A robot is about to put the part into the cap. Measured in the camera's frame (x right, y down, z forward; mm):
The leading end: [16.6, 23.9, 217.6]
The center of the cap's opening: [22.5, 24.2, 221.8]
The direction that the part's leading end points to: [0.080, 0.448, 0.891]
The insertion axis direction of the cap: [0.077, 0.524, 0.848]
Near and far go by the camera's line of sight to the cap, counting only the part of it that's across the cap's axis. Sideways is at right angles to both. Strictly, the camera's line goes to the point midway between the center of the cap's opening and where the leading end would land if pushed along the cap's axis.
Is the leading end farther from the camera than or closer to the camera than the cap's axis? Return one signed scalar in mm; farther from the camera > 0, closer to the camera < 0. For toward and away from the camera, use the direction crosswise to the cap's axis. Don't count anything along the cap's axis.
-2.2

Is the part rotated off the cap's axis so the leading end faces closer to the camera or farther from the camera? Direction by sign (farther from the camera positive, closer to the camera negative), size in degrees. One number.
5

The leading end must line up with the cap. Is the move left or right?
Right
